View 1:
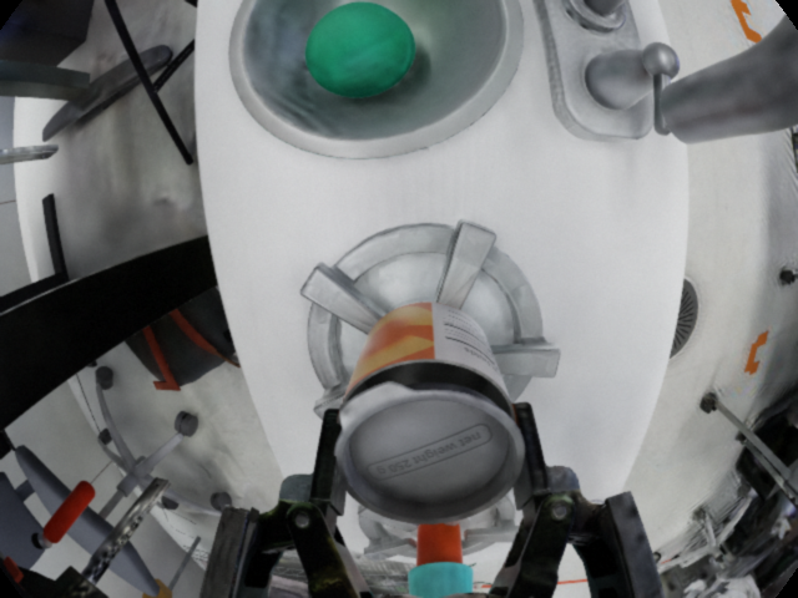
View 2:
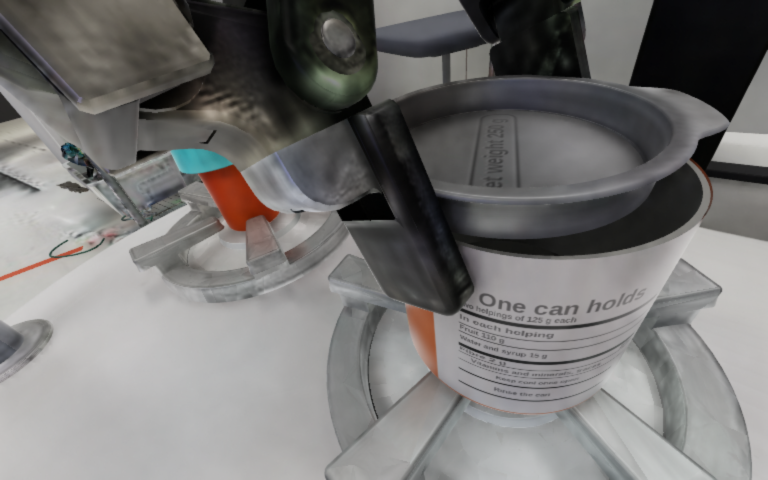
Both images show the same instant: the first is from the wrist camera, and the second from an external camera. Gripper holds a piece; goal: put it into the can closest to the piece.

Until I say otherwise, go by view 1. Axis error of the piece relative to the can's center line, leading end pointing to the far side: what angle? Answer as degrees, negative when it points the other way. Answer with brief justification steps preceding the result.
Leading end at (429, 452)
10 mm back along its center line: (429, 471)
If it were straight, that would be at (429, 472)
The difference has a component of 0.8 px to the near side
At about 1.89 px/mm, that's 0.8 / 1.89 = 0.4 mm
Its tail end leans asin(0.4 / 10) = 2° that way, so its leading end points to the far side
Answer: +2
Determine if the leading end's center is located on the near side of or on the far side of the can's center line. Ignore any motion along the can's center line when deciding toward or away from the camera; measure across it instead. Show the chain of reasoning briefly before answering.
View 1: leading end at (429, 452), can at (426, 436)
View 2: leading end at (496, 156), can at (523, 167)
Let g be the gap along the axis, d the offset away from view 1's camera, and s the offset to the right in view 1
s ≈ 1.1 mm
In view 1 it looks 5.9 mm out along the axis: 0.67 g + 0.74 d - 0.01 s = 5.9
In view 2 it looks -6.2 mm across the axis (right is positive): -0.94 d - 0.35 s = -6.2
Solving: g = 2.0 mm, d = 6.2 mm
Answer: Far side
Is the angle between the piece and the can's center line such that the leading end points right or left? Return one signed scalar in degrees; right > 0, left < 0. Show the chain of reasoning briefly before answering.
Leading end at (429, 452)
10 mm back along its center line: (429, 471)
If it were straight, that would be at (429, 472)
The difference has a component of 0.4 px right
At about 2.97 px/mm, that's 0.4 / 2.97 = 0.1 mm
Its tail end leans asin(0.1 / 10) = 1° that way, so its leading end points left
Answer: -1
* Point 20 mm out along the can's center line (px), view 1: (425, 478)
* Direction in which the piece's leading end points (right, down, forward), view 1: [0.06, -0.27, 0.96]
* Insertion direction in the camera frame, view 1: [0.07, -0.31, 0.95]
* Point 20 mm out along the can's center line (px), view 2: (536, 72)
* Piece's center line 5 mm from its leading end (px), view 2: (498, 136)
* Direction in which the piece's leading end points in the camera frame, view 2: [0.13, 0.76, 0.64]
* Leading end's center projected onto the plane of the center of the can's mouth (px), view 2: (495, 164)
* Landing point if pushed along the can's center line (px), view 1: (429, 448)
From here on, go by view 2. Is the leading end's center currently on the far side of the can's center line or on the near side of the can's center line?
Far side
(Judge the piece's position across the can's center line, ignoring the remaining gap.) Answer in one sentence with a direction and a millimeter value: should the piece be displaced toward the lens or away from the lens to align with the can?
It should be displaced 1.4 mm toward the lens.
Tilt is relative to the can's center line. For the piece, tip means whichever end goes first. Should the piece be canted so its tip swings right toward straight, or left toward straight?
Right
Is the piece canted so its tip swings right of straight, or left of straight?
Left
